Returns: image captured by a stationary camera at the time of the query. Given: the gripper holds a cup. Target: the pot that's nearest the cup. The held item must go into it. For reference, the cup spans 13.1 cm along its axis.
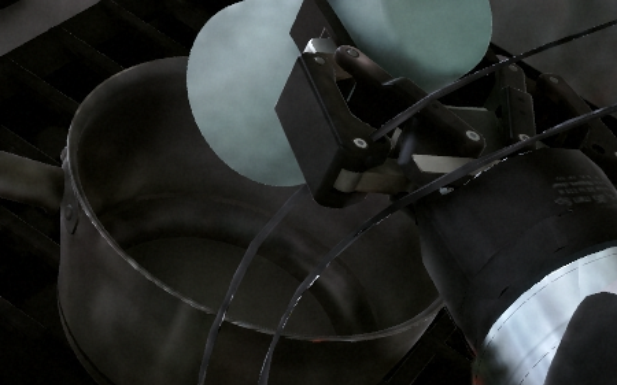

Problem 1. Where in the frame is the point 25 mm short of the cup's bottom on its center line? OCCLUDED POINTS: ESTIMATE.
(300, 79)
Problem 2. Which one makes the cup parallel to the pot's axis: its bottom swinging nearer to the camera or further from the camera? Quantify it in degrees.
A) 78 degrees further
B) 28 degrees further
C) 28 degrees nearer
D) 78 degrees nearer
C
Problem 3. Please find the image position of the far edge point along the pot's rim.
(314, 81)
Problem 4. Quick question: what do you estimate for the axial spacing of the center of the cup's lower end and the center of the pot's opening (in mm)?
28.7 mm
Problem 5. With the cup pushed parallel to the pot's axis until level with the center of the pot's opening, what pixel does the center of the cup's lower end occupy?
(254, 139)
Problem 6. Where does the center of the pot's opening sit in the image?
(274, 185)
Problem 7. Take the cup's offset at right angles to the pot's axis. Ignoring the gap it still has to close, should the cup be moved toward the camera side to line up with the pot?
Yes
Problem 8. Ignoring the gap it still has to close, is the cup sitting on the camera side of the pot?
No
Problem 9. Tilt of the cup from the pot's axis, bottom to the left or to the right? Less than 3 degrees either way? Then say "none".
Left
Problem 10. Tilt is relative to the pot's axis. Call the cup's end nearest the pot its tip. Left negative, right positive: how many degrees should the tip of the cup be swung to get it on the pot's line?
23°
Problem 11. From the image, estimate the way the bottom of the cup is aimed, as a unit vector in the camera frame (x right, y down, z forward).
[-0.55, 0.19, 0.81]
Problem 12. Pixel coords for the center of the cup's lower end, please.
(272, 93)
